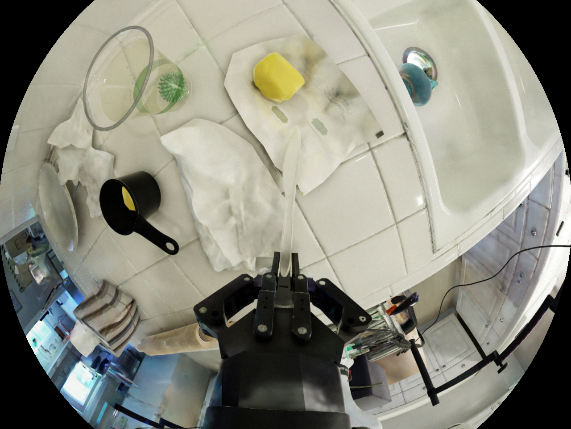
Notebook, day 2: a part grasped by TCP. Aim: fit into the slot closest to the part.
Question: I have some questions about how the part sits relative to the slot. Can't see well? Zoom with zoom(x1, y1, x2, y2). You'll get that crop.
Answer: zoom(230, 220, 330, 320)
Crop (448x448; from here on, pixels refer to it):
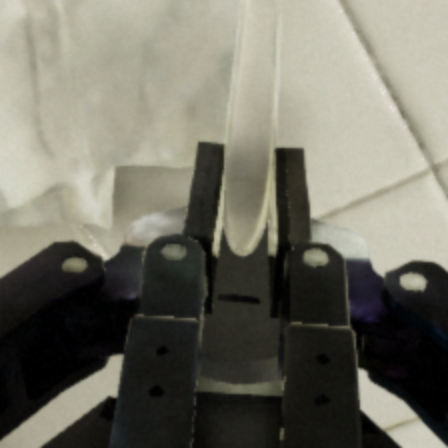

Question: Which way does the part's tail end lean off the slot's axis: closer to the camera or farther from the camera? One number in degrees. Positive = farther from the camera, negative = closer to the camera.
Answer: +1.4

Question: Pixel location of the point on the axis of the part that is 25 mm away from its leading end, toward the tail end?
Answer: (247, 172)

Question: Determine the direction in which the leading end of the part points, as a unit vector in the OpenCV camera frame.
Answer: [-0.07, 0.93, 0.35]

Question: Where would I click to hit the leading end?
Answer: (241, 254)

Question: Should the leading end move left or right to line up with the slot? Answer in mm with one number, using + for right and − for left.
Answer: 0

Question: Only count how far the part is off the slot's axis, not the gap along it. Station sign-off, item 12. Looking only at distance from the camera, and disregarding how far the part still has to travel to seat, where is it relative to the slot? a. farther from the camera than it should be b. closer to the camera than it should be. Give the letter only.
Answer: b

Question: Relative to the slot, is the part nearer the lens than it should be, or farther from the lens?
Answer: Nearer

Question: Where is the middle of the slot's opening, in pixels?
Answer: (238, 298)

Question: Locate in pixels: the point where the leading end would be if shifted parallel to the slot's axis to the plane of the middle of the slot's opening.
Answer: (237, 308)

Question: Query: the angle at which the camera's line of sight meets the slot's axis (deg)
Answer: 47.1

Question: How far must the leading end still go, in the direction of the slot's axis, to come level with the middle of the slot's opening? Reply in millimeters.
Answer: 19 mm
